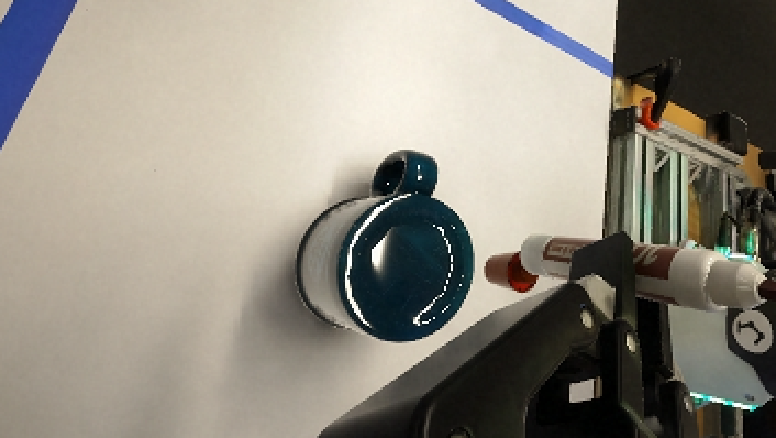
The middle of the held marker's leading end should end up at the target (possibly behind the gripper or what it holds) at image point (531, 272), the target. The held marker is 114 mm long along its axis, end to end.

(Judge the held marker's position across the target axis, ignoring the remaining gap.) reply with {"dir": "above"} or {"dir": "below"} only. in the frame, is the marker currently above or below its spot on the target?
{"dir": "above"}

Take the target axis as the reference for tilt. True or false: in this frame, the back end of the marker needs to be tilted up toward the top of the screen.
True

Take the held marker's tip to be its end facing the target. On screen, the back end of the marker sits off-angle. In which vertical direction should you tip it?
Up

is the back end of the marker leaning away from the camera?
no

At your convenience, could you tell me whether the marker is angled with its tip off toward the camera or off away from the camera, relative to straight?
Away
